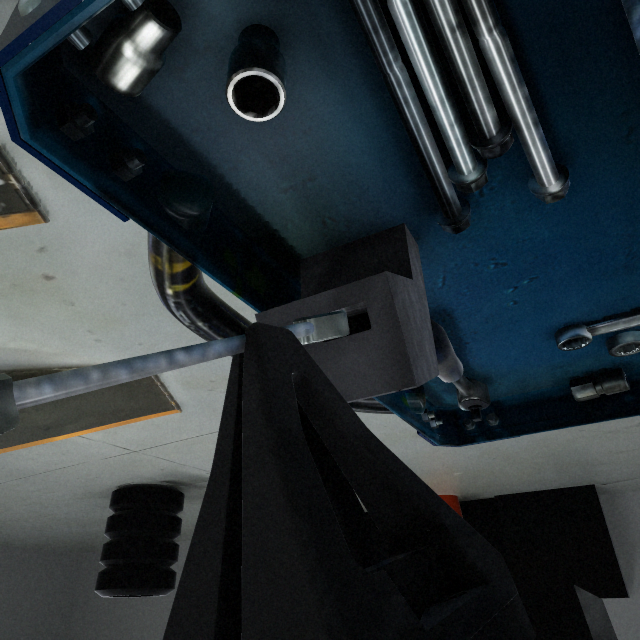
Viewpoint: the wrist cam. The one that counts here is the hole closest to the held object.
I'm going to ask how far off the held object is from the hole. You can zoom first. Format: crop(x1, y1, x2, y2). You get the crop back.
crop(190, 200, 410, 420)
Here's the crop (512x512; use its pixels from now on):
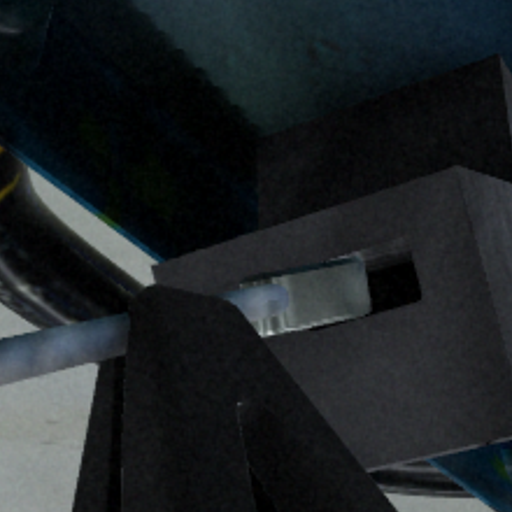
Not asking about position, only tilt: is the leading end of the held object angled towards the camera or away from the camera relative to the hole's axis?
Towards
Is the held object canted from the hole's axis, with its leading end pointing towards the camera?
Yes
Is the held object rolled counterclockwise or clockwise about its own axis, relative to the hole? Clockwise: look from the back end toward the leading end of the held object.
Clockwise
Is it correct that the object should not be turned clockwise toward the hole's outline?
Yes
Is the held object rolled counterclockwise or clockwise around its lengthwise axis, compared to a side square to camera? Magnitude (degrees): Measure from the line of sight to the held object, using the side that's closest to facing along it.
3.1° clockwise
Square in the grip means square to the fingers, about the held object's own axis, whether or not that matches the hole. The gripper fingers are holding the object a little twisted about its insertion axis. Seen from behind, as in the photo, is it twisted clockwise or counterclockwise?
Clockwise
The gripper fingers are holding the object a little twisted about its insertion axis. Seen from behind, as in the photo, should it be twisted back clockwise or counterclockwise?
Counterclockwise
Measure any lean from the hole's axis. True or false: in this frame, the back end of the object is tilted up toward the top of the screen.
False
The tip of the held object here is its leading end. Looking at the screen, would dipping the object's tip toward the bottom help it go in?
Yes
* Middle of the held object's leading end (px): [335, 288]
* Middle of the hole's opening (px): [356, 285]
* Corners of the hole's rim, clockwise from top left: [293, 271], [406, 236], [423, 300], [309, 332]
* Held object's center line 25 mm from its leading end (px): [240, 310]
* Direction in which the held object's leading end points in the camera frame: [0.49, -0.10, 0.86]
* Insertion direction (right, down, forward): [0.40, 0.00, 0.92]
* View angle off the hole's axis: 20.9°
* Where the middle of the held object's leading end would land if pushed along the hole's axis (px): [356, 287]
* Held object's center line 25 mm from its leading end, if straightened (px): [258, 290]
